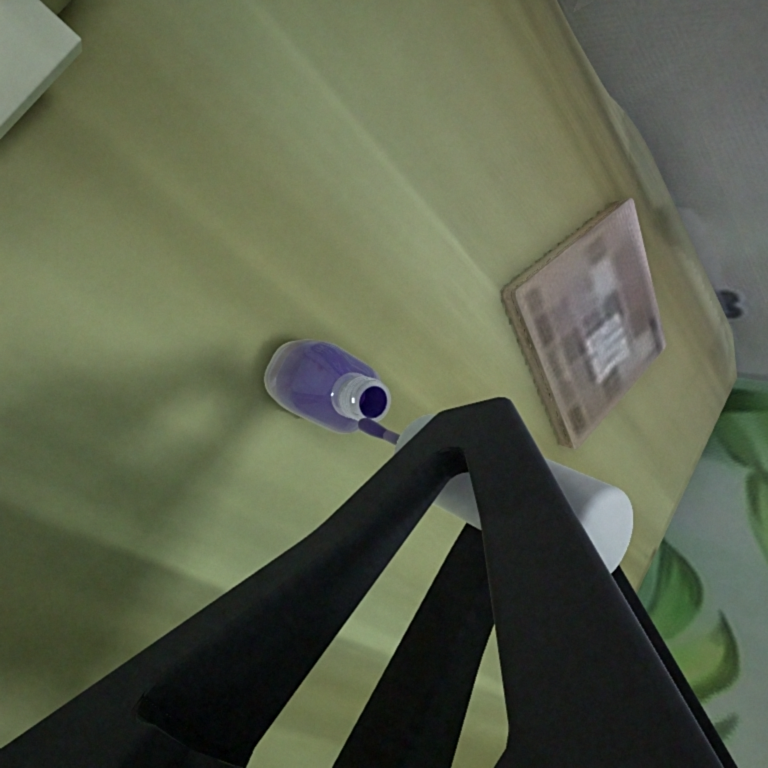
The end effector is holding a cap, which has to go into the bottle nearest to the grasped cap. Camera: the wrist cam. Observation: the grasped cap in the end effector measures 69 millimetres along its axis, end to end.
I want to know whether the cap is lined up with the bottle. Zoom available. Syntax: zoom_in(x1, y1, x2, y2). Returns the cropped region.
zoom_in(300, 360, 430, 490)
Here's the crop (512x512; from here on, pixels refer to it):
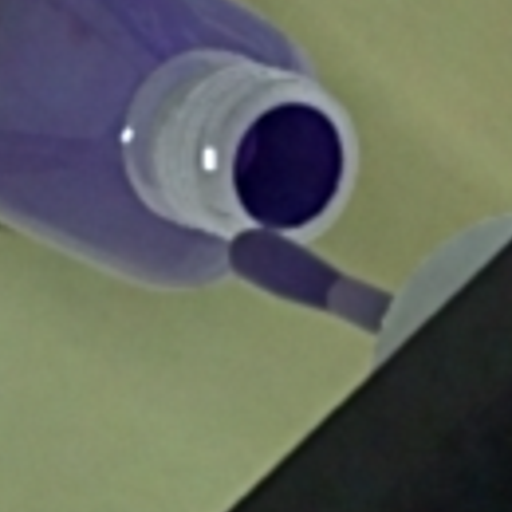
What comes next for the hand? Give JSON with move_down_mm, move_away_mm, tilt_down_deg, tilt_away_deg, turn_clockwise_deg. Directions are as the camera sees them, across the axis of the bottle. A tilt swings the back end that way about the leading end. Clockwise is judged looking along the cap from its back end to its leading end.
{"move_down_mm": -6.5, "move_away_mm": 4.8, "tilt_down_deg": -1, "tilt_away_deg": 0, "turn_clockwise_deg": 0}
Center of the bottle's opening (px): (290, 166)
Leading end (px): (245, 250)
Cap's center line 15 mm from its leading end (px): (369, 308)
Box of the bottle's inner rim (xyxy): [235, 104, 343, 228]
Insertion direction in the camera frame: [-0.53, -0.14, 0.83]
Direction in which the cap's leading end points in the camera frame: [-0.53, -0.16, 0.83]
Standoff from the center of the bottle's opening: 6.0 mm
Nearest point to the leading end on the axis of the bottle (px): (335, 181)
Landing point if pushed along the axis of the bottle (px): (202, 232)
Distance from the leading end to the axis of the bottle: 8.0 mm
